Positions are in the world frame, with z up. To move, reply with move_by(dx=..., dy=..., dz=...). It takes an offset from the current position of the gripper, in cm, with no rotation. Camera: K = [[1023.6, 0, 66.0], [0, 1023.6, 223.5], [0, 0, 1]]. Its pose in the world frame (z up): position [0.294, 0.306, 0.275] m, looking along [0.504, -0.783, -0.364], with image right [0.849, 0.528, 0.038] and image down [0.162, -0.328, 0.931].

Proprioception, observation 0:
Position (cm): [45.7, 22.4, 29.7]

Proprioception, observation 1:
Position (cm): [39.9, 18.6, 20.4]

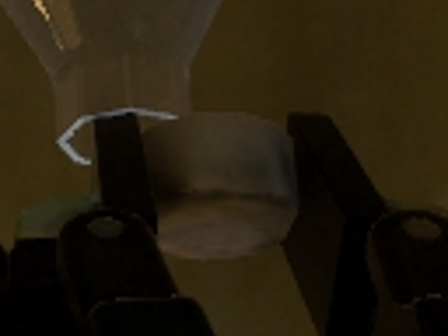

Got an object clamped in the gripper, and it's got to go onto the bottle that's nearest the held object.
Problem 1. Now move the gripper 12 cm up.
move_by(dx=0.0, dy=0.0, dz=12.0)
